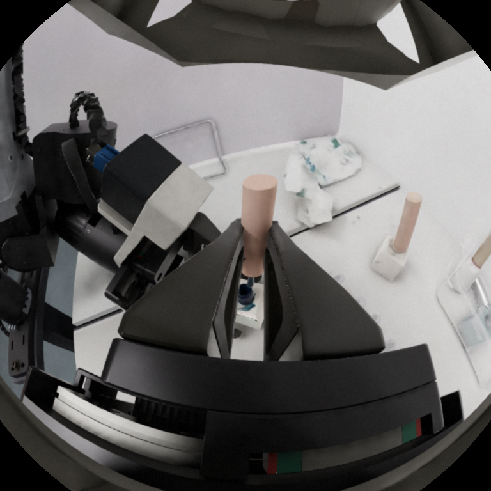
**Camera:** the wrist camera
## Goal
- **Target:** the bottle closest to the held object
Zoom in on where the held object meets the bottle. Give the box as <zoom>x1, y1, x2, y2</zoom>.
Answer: <zoom>210, 260, 310, 360</zoom>
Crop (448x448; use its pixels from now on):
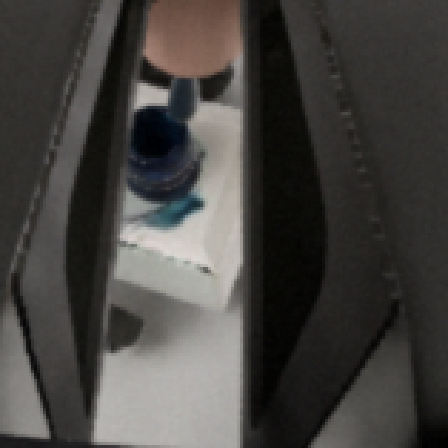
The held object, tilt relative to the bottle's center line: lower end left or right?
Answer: left
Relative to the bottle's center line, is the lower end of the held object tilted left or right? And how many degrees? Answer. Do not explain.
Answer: 7.6 degrees left
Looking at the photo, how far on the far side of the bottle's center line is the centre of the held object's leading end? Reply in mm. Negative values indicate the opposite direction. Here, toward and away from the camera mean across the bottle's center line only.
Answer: 1.7
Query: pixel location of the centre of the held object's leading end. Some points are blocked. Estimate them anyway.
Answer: (181, 113)
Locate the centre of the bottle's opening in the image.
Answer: (153, 135)
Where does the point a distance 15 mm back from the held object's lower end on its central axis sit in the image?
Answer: (186, 65)
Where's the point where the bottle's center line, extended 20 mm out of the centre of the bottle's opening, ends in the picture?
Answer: (137, 74)
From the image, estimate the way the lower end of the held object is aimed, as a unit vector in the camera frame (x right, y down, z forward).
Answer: [-0.03, 0.62, 0.79]
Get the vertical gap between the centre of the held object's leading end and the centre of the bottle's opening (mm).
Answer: 1.6
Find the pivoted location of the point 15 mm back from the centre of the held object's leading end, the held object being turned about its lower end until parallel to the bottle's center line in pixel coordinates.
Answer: (172, 67)
